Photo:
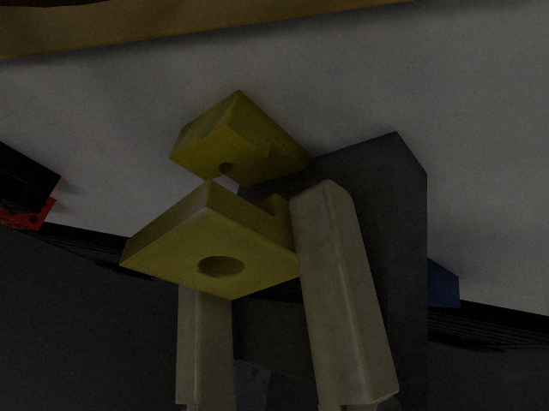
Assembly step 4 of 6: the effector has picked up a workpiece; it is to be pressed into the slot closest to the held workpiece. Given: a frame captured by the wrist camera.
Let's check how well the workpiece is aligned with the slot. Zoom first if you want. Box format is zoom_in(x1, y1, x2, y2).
zoom_in(150, 131, 430, 411)
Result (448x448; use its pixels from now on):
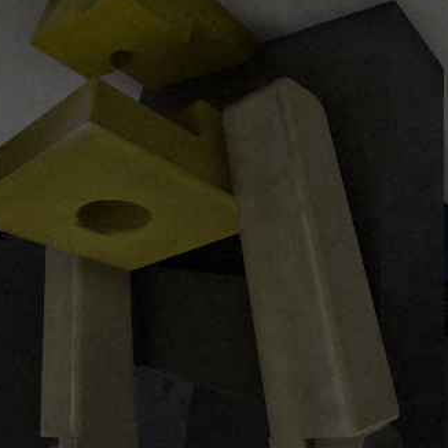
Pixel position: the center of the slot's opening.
(221, 234)
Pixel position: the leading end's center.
(195, 211)
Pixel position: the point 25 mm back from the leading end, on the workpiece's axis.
(121, 177)
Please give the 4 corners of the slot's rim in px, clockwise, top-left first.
(170, 200), (305, 194), (294, 282), (153, 266)
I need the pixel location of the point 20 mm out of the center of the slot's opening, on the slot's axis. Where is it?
(170, 211)
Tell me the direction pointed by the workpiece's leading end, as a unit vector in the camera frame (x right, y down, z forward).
[0.68, 0.43, 0.59]
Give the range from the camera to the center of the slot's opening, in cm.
13.3 cm
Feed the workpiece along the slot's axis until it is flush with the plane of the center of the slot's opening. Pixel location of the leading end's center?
(225, 225)
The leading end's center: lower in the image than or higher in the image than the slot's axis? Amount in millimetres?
3 mm higher
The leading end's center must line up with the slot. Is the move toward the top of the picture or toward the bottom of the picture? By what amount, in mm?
3 mm down
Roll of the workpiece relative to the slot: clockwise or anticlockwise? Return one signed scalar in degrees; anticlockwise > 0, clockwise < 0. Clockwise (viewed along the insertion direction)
+17
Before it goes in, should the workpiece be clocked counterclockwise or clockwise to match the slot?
clockwise
